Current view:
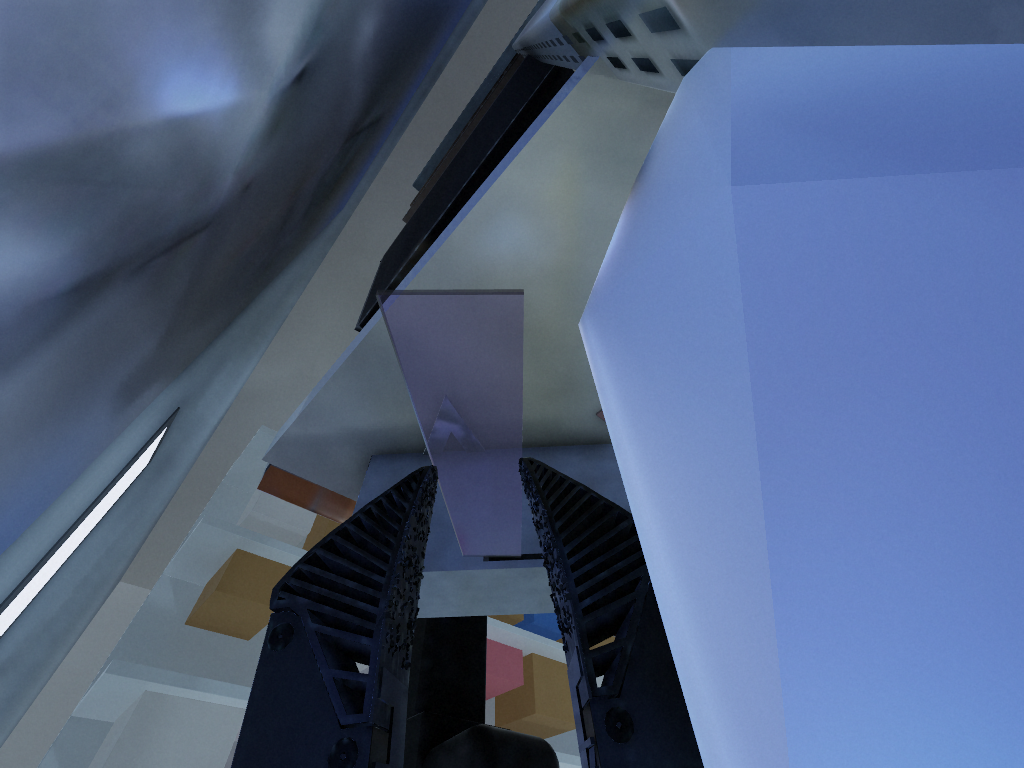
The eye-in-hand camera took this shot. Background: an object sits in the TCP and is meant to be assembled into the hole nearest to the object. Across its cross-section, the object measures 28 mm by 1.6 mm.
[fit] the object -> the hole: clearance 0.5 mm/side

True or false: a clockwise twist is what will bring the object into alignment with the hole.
False

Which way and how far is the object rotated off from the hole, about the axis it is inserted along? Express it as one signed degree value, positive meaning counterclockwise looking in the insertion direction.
-2°

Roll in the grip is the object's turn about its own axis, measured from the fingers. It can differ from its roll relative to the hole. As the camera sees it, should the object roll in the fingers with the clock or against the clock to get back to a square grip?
against the clock

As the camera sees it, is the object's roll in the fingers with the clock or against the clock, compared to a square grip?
with the clock

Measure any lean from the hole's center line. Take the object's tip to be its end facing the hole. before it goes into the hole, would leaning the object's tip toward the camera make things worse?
no

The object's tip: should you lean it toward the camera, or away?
toward

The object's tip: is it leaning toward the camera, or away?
away

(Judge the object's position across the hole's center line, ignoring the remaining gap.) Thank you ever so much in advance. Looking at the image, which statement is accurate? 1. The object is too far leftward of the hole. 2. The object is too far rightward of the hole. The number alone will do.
1

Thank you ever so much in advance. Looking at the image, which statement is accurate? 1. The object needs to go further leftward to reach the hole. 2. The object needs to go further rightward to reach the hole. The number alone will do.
2

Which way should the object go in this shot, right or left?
It should go right.
